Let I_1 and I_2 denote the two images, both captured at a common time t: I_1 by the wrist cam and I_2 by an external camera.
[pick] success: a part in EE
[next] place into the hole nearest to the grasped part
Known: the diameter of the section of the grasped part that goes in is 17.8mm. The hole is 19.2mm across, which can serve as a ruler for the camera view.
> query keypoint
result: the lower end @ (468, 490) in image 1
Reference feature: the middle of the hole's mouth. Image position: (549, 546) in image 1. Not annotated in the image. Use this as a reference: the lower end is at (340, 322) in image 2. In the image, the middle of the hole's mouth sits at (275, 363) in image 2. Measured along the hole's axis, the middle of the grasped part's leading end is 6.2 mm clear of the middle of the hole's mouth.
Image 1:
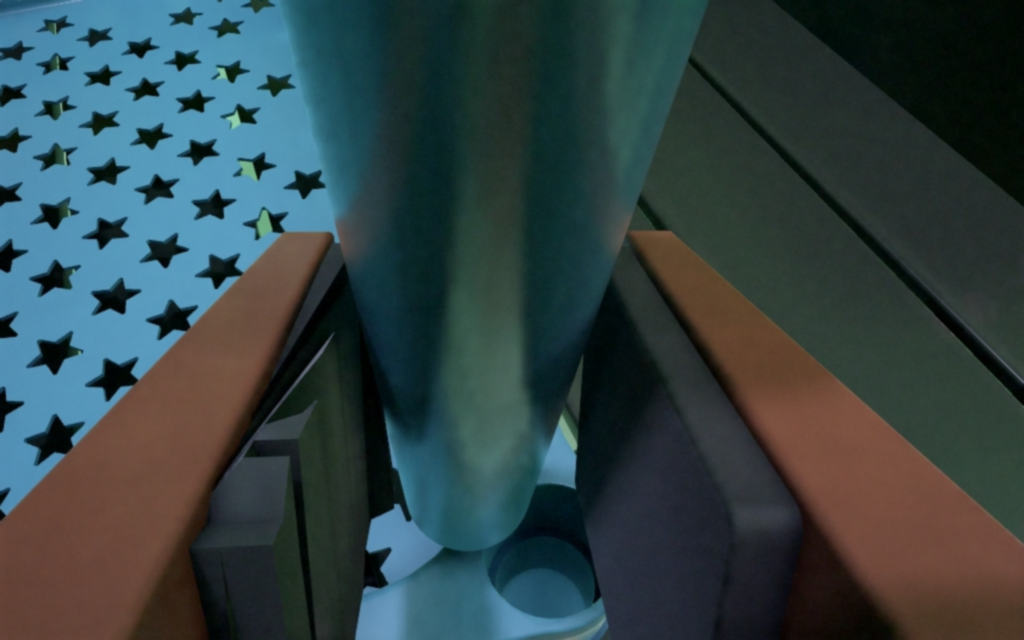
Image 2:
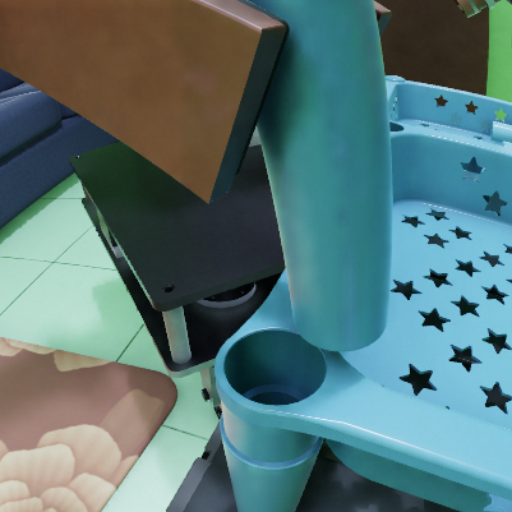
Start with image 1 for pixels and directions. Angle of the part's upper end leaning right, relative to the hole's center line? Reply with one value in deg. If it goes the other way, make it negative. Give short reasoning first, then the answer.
Lower end at (468, 490)
50 mm back along its center line: (477, 301)
If it were straight, that would be at (441, 252)
The difference has a component of 38.0 px right
At about 11.84 px/mm, that's 38.0 / 11.84 = 3.2 mm
Its upper end leans asin(3.2 / 50) = 4° that way, so its lower end points left
Answer: 4
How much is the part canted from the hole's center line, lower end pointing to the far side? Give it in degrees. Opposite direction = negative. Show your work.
If it were straight, the part would be seen about 24° from end-on
It's seen about 18° from end-on
Its upper end leans 24 - 18 = 6° to the near side, so its lower end points to the far side
Answer: 6
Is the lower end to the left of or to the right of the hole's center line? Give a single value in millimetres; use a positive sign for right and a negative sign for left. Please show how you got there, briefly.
Lower end at (468, 490), hole at (549, 546)
Gap along the axis ≈ 6.2 mm
Pushed straight in, it lands at (470, 507)
Its miss has a component of 79.7 px left
Scale that way ≈ 6.84 px/mm
Offset = 79.7 / 6.84 = 11.7 mm
Answer: -11.7
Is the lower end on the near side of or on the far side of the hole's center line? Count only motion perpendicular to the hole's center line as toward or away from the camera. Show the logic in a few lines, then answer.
Image 1: lower end at (468, 490), hole at (549, 546)
Image 2: lower end at (340, 322), hole at (275, 363)
Let g be the gap along the axis, d the offset away from image 1's camera, and s the offset to the right in image 1
s ≈ -11.7 mm
In image 1 it looks 5.9 mm out along the axis: 0.34 g + 0.93 d + 0.15 s = 5.9
In image 2 it looks 7.9 mm out along the axis: 0.69 g - 0.47 d - 0.55 s = 7.9
Solving: g = 6.2 mm, d = 6.0 mm
Answer: far side
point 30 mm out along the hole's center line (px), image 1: (561, 452)
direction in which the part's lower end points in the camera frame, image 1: [-0.07, 0.51, 0.86]
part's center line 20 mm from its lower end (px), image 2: (335, 224)
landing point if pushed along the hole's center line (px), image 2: (337, 346)
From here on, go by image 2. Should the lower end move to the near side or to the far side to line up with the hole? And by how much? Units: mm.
near side, 6.2 mm
